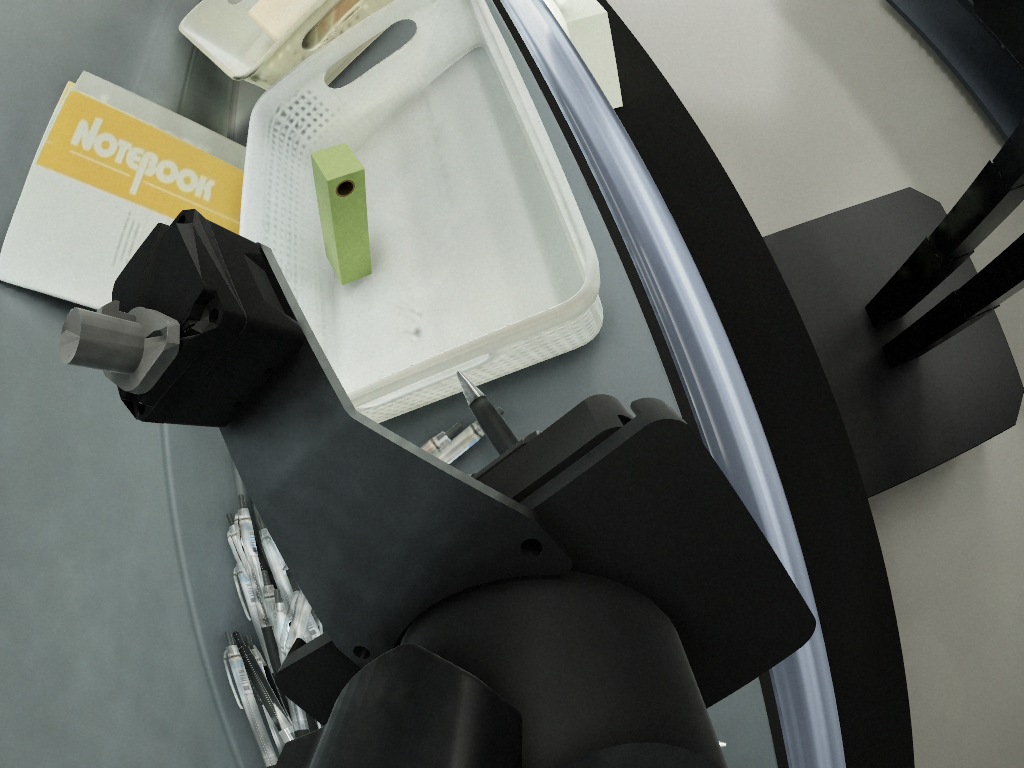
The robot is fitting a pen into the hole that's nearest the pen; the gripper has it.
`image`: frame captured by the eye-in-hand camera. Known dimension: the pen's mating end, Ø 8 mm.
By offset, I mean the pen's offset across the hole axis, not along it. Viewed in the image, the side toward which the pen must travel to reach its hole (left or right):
Right
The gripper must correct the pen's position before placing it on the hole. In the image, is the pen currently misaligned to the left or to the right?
To the left
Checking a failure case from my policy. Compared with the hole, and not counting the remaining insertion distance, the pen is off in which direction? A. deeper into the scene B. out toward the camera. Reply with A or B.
A
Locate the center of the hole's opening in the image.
x=345, y=188
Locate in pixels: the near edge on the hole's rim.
x=341, y=183
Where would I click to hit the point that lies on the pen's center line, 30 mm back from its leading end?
x=498, y=432
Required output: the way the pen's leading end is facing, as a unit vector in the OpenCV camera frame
[-0.55, -0.77, 0.33]
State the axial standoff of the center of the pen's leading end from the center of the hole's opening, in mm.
124.2 mm
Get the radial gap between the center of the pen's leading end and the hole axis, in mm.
3.5 mm
